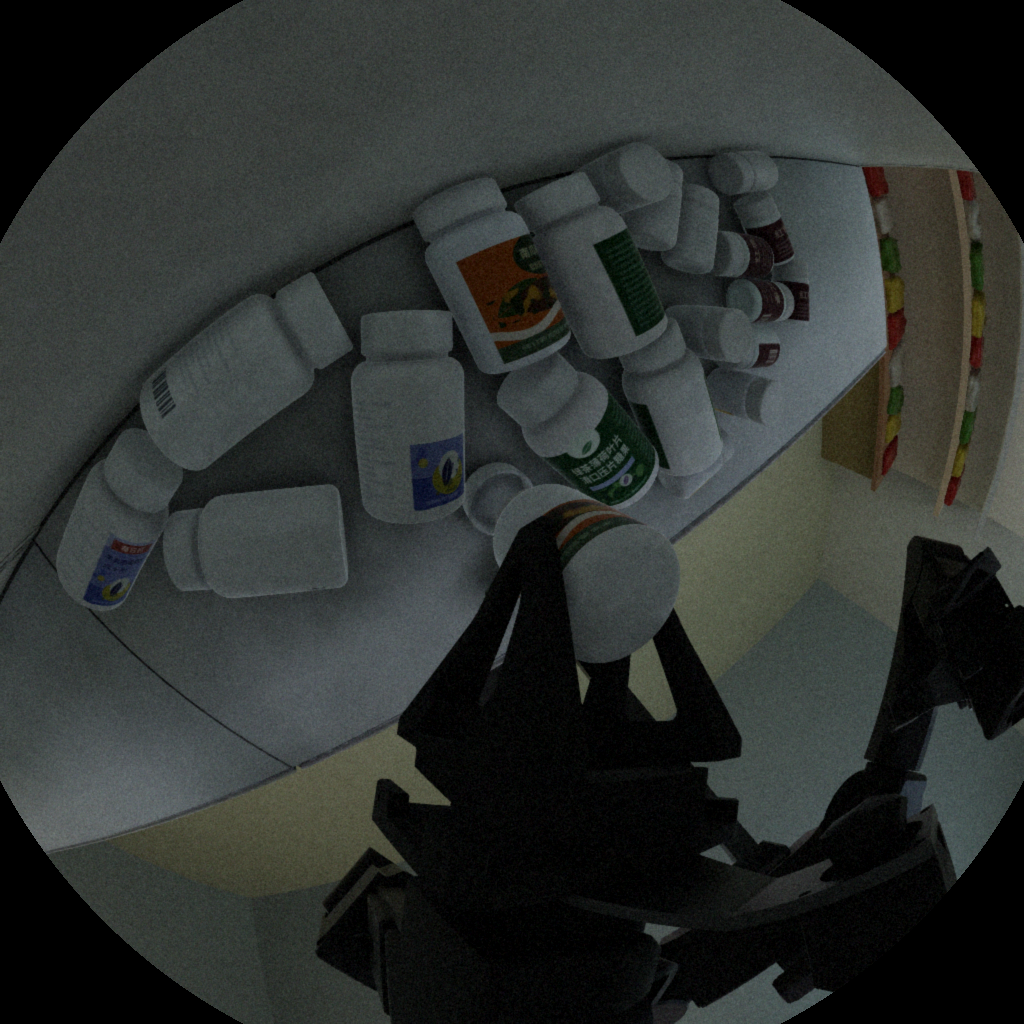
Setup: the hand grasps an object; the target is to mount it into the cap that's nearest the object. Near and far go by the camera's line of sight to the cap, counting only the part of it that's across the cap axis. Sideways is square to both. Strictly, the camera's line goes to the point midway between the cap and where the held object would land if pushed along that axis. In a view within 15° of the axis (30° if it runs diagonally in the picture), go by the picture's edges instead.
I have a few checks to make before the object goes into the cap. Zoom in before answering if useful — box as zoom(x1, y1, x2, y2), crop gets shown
zoom(390, 410, 720, 740)
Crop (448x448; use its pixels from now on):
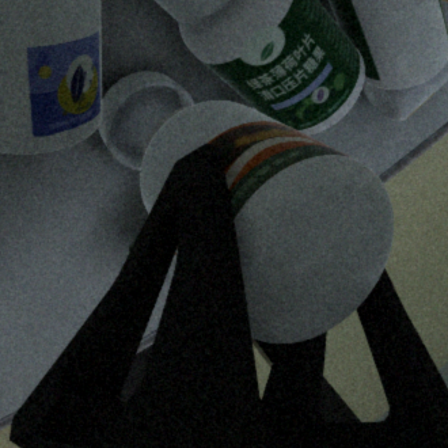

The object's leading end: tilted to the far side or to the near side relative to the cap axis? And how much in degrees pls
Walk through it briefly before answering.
If it were straight, the object would be seen about 36° from end-on
It's seen about 28° from end-on
Its back end leans 36 - 28 = 8° to the near side, so its leading end points to the far side
Final answer: 8° to the far side

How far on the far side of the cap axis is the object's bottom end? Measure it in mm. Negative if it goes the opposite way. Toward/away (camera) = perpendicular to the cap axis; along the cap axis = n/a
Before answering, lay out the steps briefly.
Leading end at (188, 154), cap at (153, 127)
Gap along the axis ≈ 34.9 mm
Pushed straight in, it lands at (152, 117)
Its miss has a component of 8.7 px to the near side
Scale that way ≈ 2.14 px/mm
Offset = 8.7 / 2.14 = 4.1 mm
Final answer: -4.1

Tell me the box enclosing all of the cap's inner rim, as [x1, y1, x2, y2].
[111, 86, 194, 167]

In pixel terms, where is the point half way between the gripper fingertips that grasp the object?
(272, 185)

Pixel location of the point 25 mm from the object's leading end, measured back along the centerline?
(218, 179)

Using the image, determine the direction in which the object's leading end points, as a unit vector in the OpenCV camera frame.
[-0.33, -0.27, 0.90]

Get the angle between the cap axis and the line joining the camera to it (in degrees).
32

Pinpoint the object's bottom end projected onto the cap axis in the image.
(189, 166)
